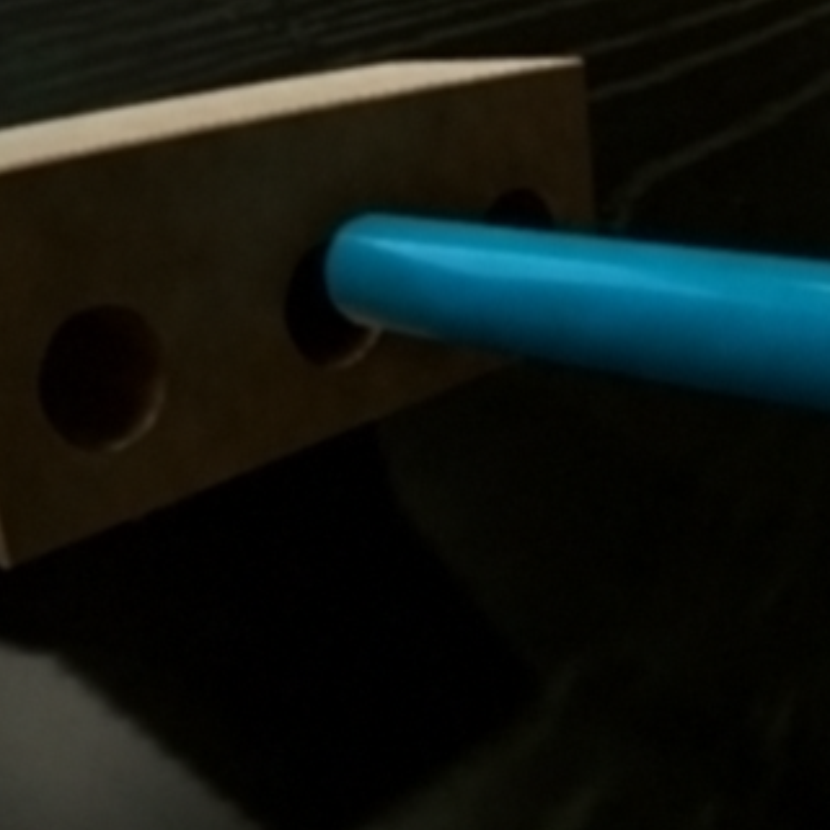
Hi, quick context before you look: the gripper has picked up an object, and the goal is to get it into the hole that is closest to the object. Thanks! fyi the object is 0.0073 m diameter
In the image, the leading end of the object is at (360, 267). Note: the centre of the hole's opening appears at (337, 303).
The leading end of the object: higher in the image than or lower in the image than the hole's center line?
Higher
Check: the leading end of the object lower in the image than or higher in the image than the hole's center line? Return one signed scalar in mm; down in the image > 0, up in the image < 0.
-2.6
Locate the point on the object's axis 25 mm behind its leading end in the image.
(661, 312)
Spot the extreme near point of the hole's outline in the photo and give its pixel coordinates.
(285, 295)
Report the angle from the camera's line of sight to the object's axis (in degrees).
40 degrees
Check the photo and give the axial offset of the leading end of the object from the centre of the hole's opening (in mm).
2.1 mm
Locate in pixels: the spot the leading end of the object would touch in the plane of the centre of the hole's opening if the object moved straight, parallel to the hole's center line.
(340, 264)
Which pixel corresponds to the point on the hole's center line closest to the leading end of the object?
(357, 307)
